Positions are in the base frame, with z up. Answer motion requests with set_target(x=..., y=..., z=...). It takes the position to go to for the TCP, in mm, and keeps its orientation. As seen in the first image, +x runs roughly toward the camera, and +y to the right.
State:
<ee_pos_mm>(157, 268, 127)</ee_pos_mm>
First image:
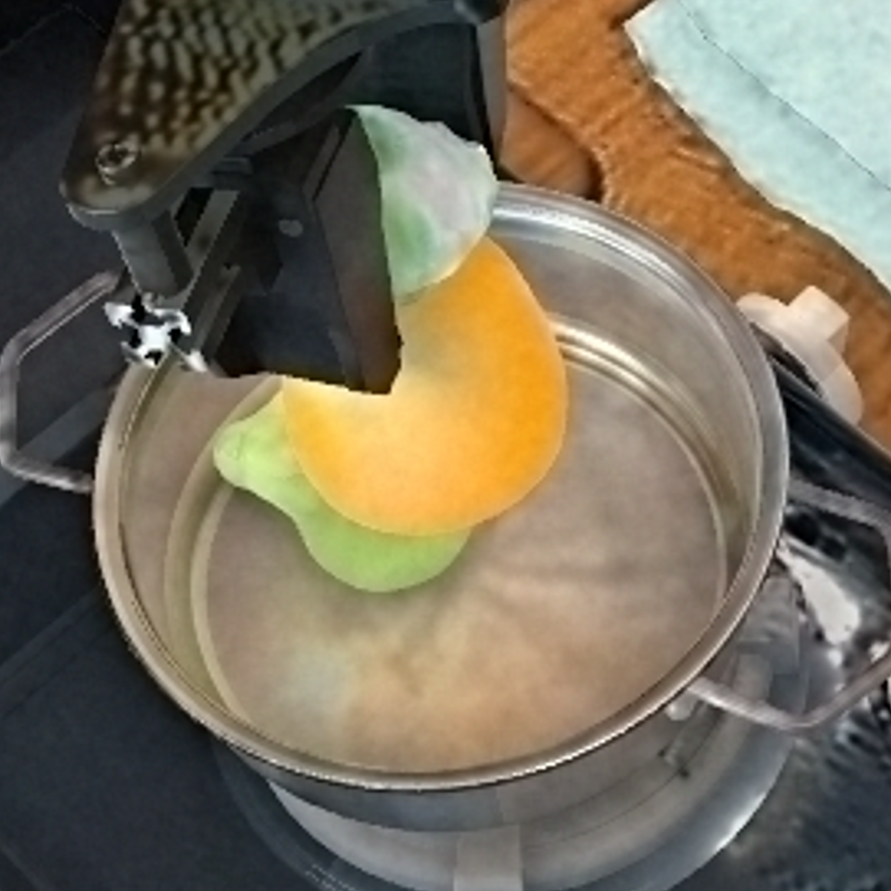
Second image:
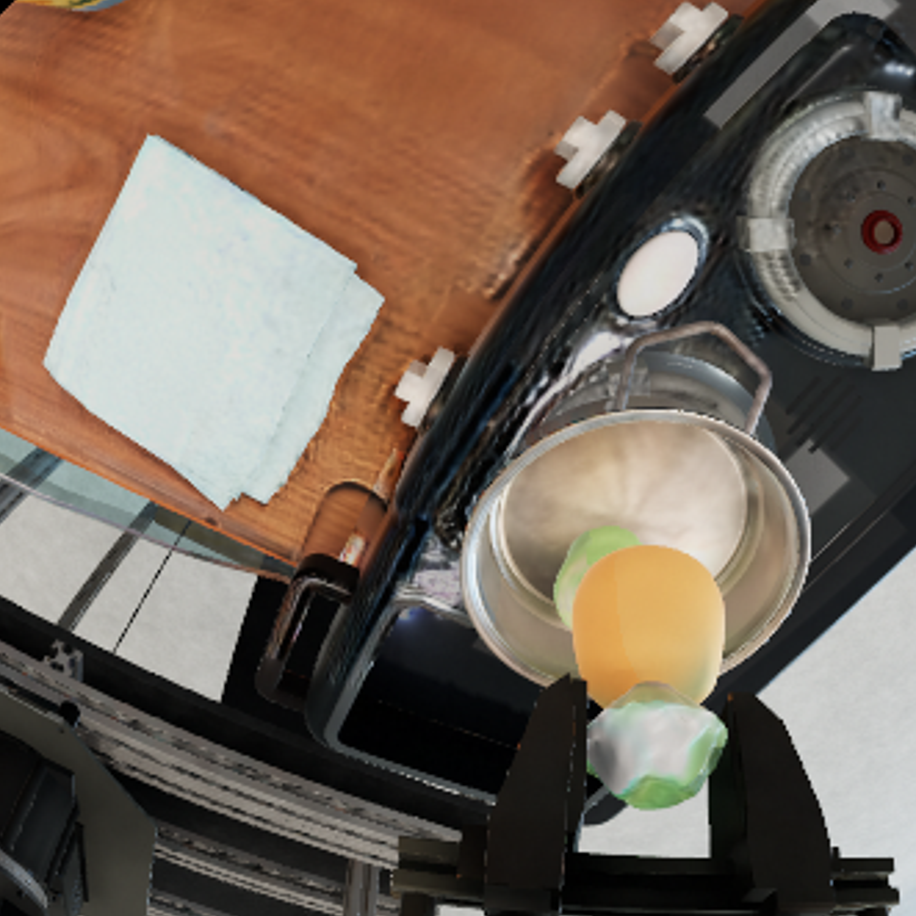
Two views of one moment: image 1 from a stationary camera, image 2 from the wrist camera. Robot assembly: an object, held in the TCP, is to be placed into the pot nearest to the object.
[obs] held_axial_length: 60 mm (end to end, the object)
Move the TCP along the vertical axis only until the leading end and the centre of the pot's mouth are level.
set_target(x=157, y=268, z=118)
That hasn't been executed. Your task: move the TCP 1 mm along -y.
set_target(x=157, y=267, z=127)
